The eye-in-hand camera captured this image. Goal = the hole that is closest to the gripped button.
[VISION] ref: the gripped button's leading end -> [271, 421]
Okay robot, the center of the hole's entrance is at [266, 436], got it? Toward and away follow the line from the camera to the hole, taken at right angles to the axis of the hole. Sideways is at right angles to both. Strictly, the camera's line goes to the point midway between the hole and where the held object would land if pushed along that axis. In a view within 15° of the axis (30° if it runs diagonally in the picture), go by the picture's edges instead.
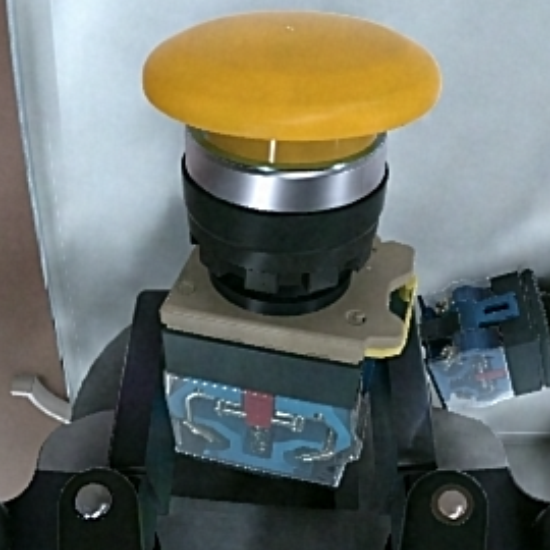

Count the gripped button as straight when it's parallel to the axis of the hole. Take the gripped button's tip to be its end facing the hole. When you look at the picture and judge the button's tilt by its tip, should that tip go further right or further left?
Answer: The tip should go further left.

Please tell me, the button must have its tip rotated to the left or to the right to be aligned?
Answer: To the left.

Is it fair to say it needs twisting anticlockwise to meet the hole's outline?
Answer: Yes

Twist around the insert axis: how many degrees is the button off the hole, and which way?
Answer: 13°, clockwise
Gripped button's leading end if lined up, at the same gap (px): [271, 423]
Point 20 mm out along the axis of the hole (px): [284, 390]
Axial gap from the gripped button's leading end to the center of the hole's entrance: 6.1 mm

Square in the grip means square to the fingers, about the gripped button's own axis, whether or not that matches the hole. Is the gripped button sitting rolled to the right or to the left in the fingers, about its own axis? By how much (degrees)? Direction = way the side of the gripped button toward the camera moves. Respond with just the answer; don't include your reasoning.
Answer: Left, 13°

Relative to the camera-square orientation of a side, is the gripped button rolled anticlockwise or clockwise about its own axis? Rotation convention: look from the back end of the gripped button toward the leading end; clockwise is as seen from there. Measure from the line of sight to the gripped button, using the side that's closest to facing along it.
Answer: Clockwise
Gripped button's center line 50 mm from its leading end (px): [282, 221]
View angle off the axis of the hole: 28°
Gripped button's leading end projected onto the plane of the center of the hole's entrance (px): [266, 434]

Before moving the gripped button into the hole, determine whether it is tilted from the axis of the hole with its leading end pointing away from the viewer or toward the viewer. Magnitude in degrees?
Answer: Toward, 6°

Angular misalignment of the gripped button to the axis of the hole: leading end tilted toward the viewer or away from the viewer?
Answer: Toward
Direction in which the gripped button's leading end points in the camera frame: [0.01, 0.81, 0.59]

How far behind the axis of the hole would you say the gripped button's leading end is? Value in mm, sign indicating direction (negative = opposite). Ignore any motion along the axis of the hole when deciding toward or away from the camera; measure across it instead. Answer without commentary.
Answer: 0.5
